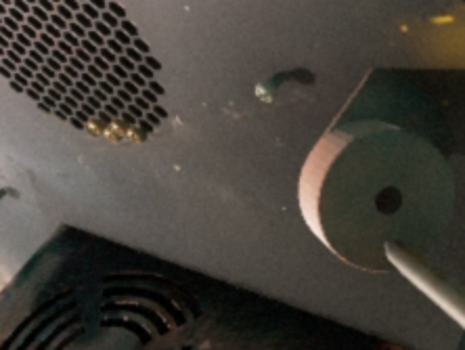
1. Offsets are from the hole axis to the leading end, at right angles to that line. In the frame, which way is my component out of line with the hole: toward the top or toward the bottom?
bottom
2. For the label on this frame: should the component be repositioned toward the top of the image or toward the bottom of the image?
Top
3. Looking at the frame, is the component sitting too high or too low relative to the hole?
Too low
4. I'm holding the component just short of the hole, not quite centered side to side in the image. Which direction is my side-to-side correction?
Rightward.
